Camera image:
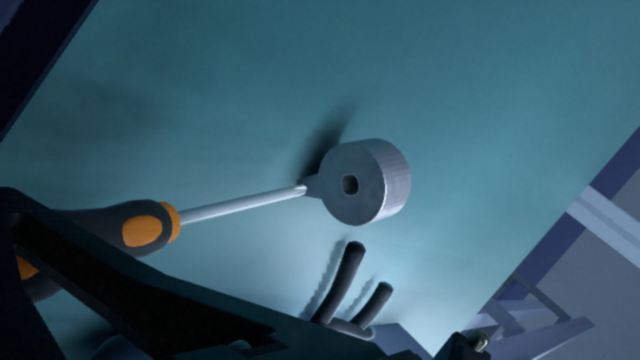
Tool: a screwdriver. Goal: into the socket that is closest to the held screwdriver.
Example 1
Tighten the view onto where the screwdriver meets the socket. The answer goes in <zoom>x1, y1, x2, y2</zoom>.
<zoom>260, 110, 420, 270</zoom>
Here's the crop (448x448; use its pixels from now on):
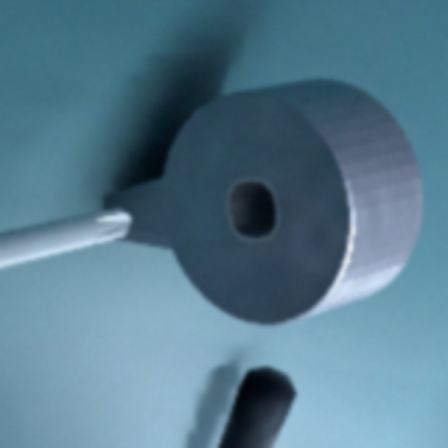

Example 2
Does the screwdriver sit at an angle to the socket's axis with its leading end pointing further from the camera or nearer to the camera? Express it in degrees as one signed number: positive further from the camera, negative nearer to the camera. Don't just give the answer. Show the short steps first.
If it were straight, the screwdriver would be seen about 41° from end-on
It's seen about 30° from end-on
Its back end leans 41 - 30 = 11° nearer to the camera, so its leading end points further from the camera
=> 11

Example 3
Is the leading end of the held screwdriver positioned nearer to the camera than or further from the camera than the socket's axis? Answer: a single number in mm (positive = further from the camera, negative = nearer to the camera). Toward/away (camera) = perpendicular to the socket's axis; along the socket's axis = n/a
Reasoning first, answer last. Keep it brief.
Leading end at [127, 219], socket at [252, 209]
Gap along the axis ≈ 19.2 mm
Pushed straight in, it lands at [213, 198]
Its miss has a component of 35.4 px further from the camera
Scale that way ≈ 5.59 px/mm
Offset = 35.4 / 5.59 = 6.3 mm
=> 6.3

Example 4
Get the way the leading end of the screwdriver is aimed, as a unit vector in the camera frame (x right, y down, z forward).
[0.47, -0.10, 0.88]
